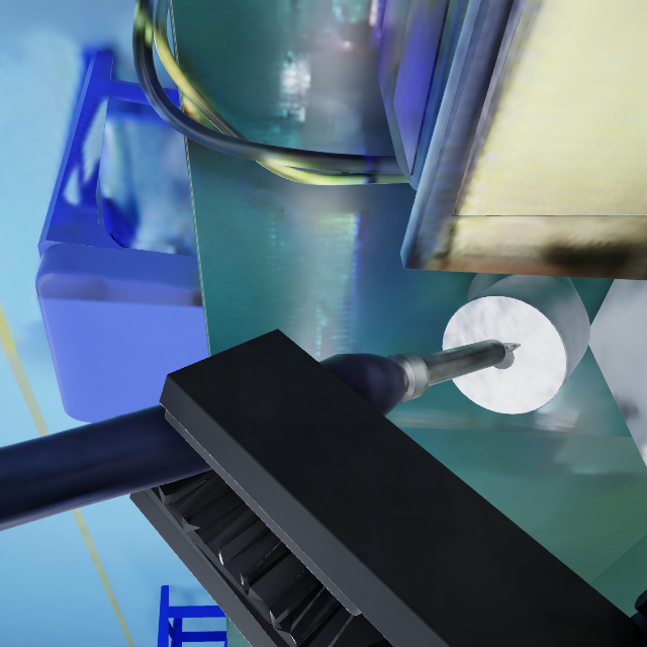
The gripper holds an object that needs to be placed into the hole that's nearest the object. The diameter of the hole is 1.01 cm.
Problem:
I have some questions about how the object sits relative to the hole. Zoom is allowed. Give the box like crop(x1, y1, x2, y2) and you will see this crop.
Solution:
crop(430, 280, 590, 440)
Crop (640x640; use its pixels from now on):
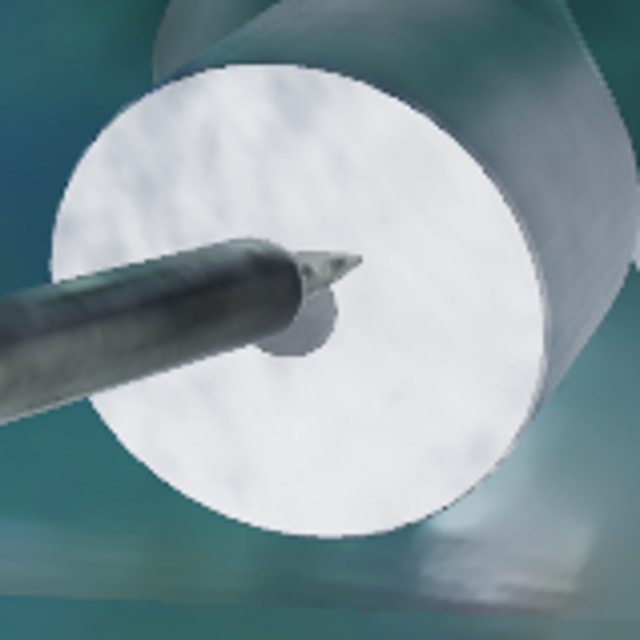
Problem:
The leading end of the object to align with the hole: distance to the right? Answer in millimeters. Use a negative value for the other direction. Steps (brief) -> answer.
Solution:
Leading end at (357, 259), hole at (281, 305)
Gap along the axis ≈ 7.6 mm
Pushed straight in, it lands at (384, 232)
Its miss has a component of 93.6 px to the right
Scale that way ≈ 11.44 px/mm
Offset = 93.6 / 11.44 = 8.2 mm
Final answer: -8.2
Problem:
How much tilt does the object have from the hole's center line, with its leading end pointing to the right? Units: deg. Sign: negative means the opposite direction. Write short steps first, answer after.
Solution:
Leading end at (357, 259)
30 mm back along its center line: (162, 313)
If it were straight, that would be at (233, 384)
The difference has a component of 82.6 px to the left
At about 13.19 px/mm, that's 82.6 / 13.19 = 6.3 mm
Its back end leans asin(6.3 / 30) = 12° that way, so its leading end points to the right
Final answer: 12
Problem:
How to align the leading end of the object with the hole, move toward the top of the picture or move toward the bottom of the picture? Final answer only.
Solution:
down
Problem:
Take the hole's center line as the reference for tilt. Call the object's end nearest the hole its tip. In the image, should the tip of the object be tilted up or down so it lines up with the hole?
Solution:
up
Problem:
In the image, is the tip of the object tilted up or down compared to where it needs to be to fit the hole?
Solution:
down
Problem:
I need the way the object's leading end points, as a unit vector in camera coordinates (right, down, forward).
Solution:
[0.73, -0.11, 0.68]
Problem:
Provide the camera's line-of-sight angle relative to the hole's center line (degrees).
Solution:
27°
